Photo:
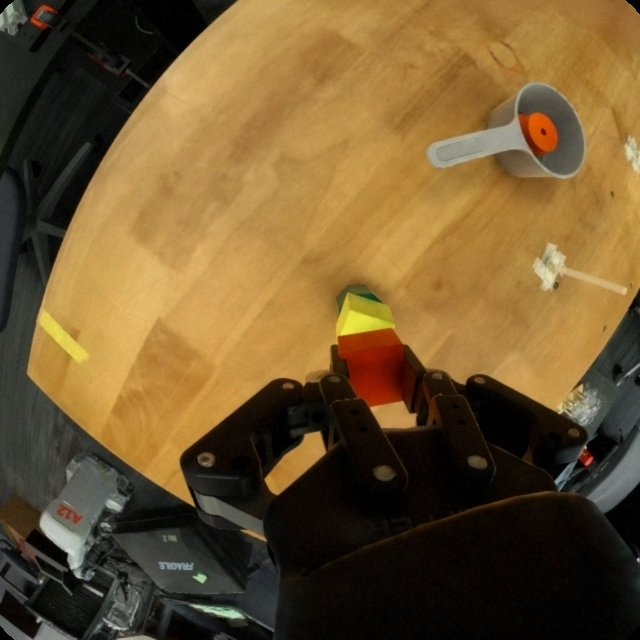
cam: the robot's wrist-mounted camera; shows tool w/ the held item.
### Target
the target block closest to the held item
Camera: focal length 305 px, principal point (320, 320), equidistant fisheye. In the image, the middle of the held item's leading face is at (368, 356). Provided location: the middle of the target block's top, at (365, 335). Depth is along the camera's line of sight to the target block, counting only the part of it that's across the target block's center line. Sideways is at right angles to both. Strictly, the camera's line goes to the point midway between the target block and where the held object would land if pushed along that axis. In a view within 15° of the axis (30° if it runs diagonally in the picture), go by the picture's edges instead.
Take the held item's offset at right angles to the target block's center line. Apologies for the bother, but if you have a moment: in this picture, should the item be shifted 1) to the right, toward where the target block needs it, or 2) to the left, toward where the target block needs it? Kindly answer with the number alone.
1

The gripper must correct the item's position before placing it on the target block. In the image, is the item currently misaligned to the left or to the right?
To the left

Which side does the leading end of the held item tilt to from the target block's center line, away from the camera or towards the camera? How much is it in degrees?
away, 1°

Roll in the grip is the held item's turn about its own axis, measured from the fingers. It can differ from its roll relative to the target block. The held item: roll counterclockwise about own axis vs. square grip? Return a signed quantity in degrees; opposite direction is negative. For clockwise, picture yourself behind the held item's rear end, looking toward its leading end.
9

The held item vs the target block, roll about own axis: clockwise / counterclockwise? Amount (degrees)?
counterclockwise, 27°

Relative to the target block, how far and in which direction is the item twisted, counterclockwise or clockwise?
It's twisted 27° counterclockwise.

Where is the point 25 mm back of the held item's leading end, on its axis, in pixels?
(375, 376)

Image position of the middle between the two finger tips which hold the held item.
(368, 360)

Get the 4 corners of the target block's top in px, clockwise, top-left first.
(349, 309), (396, 324), (381, 360), (335, 347)

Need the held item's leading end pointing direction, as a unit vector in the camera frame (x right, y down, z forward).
[-0.02, -0.28, 0.96]

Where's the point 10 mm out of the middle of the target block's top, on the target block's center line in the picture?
(368, 341)

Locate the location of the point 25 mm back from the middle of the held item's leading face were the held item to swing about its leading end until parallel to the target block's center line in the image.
(376, 376)

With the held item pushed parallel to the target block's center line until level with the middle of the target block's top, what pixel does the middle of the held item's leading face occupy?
(360, 337)
